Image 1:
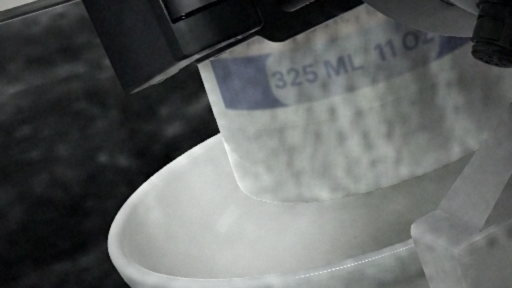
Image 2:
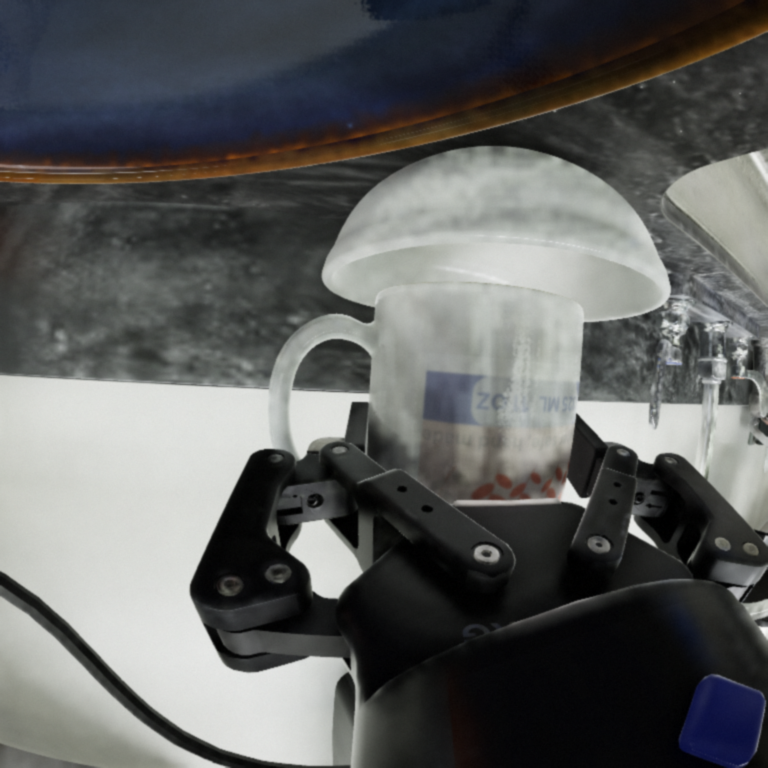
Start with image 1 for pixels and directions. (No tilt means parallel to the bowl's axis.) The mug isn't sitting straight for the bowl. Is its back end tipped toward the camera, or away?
Away
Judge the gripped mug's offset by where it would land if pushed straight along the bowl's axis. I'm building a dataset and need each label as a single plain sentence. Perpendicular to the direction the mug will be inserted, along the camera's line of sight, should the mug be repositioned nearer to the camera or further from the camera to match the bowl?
It should be repositioned further from the camera.
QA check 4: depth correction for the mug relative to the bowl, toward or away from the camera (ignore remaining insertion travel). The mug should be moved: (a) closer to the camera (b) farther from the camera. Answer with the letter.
b
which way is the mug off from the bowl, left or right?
right
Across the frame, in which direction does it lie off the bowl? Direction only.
right
